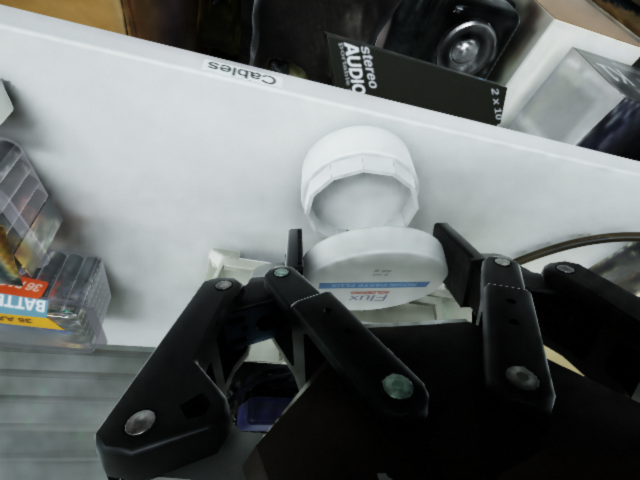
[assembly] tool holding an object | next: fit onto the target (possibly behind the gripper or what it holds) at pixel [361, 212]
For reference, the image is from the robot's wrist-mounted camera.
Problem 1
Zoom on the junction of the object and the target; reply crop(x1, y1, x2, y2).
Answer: crop(270, 110, 500, 340)
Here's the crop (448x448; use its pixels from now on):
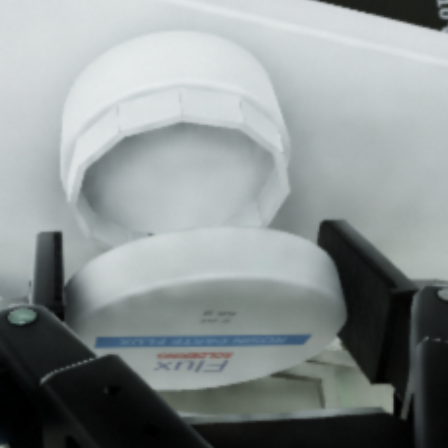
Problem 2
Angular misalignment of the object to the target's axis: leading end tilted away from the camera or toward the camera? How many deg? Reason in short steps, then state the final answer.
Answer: Leading end at (194, 295)
10 mm back along its center line: (200, 334)
If it were straight, that would be at (200, 332)
The difference has a component of 2.5 px away from the camera
At about 2.16 px/mm, that's 2.5 / 2.16 = 1.2 mm
Its rear end leans asin(1.2 / 10) = 7° that way, so its leading end points toward the camera
=> 7° toward
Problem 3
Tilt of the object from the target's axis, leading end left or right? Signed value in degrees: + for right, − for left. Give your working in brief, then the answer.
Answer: Leading end at (194, 295)
10 mm back along its center line: (200, 334)
If it were straight, that would be at (200, 332)
The difference has a component of 0.2 px right
At about 4.45 px/mm, that's 0.2 / 4.45 = 0.0 mm
Its rear end leans asin(0.0 / 10) = 0° that way
=> 0
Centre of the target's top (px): (178, 199)
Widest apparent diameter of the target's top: 220 px
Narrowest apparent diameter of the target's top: 144 px
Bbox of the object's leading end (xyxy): [58, 222, 335, 346]
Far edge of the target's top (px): (187, 261)
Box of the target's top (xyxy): [70, 116, 289, 262]
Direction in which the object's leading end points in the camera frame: [-0.06, -0.86, 0.50]
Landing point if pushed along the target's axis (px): (181, 200)
